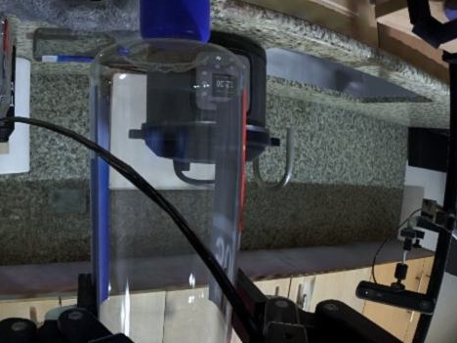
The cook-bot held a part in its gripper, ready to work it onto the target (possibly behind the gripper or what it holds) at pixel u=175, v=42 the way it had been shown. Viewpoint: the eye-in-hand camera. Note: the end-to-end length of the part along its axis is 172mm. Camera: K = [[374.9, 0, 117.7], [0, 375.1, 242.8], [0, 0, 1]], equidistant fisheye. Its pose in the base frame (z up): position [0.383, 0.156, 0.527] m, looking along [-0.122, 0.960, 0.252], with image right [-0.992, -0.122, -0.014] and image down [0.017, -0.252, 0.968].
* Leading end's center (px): (165, 52)
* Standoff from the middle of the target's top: 6.3 mm
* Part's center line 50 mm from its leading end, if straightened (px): (163, 169)
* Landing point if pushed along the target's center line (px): (165, 39)
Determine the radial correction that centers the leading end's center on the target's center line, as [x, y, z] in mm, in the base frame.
[-5.3, 4.5, 0.0]
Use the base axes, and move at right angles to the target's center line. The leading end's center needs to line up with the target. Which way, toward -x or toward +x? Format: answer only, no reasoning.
-x
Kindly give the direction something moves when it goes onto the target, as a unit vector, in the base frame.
[0.00, 0.00, -1.00]
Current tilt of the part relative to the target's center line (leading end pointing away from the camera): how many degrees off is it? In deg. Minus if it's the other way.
0.0
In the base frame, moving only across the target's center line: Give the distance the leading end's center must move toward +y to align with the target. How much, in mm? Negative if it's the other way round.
4.5
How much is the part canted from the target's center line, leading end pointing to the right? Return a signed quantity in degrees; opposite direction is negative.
-0.8
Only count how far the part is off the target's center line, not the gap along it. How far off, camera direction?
5.8 mm too close to the camera.
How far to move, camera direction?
5.8 mm away from the camera.
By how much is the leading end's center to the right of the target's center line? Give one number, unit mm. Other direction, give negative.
-4.0
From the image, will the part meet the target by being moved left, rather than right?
No
